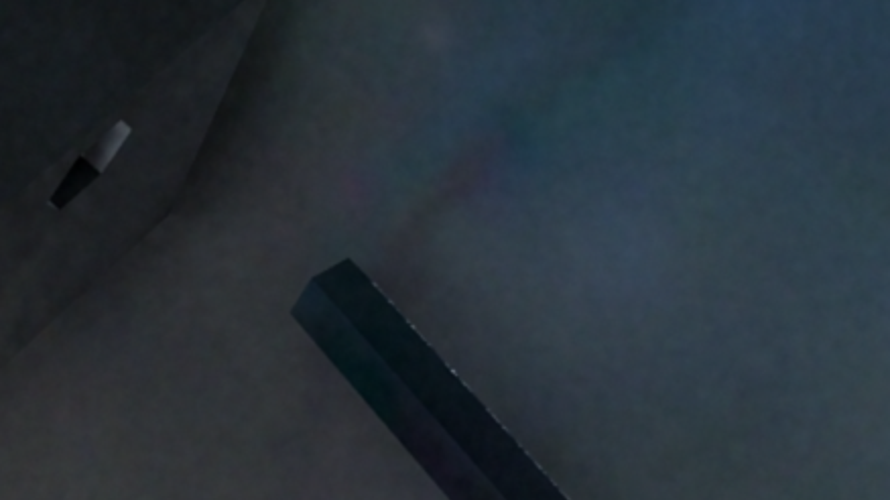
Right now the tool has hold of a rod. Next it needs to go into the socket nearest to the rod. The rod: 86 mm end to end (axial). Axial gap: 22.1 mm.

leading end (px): x=326, y=291
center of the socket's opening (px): x=89, y=165
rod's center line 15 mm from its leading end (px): x=437, y=417
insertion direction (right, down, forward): [-0.73, -0.66, 0.20]
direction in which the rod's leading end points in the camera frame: [-0.56, -0.64, 0.53]
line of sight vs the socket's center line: 77 deg
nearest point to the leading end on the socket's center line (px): x=278, y=339
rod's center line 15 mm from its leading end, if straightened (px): x=459, y=412
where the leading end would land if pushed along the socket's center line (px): x=140, y=122
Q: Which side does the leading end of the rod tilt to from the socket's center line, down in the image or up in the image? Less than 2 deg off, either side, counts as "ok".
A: up
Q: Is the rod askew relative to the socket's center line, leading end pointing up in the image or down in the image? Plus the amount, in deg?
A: 6 deg up
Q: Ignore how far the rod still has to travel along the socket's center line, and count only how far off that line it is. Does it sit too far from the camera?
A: Yes.
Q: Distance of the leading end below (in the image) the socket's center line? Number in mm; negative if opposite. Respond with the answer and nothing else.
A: -5.7
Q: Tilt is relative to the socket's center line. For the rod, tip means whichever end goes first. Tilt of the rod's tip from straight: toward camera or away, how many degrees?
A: Away, 20°
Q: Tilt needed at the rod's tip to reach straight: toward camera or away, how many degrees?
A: Toward, 20°
